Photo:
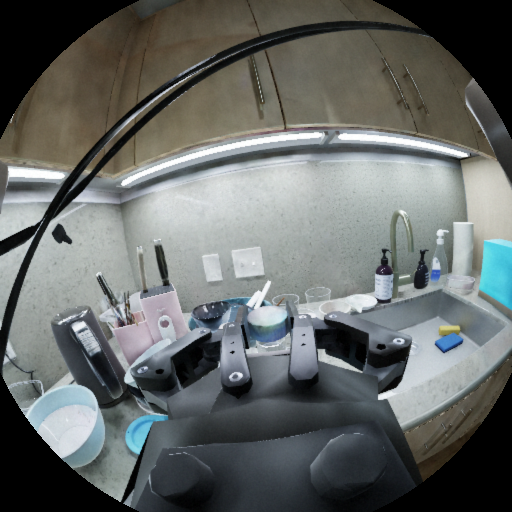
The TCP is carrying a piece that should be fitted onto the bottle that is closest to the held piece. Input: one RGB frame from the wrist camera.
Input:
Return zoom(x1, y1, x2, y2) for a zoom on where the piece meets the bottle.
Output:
zoom(220, 280, 320, 380)
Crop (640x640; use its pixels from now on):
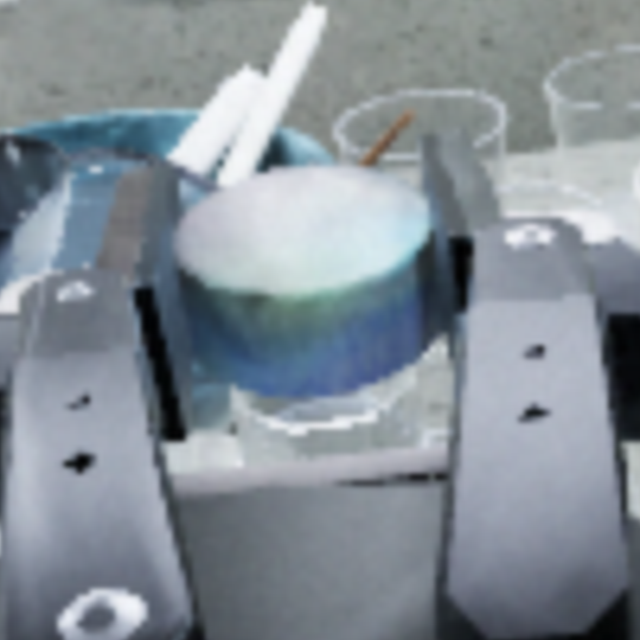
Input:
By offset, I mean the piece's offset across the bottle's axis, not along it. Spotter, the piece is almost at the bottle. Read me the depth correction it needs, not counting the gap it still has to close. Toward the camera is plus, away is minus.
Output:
-15 mm
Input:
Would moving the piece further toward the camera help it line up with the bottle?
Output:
No
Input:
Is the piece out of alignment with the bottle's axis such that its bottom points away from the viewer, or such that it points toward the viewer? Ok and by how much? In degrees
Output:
away, 3.1°
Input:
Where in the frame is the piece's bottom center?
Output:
(315, 321)
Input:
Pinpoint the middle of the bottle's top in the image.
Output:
(321, 376)
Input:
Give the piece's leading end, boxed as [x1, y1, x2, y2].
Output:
[186, 253, 445, 401]
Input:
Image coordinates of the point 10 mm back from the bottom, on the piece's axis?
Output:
(307, 257)
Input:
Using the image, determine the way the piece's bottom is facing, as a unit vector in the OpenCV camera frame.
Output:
[0.13, 0.97, 0.22]
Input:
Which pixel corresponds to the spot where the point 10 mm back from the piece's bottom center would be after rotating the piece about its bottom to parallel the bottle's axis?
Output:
(306, 256)
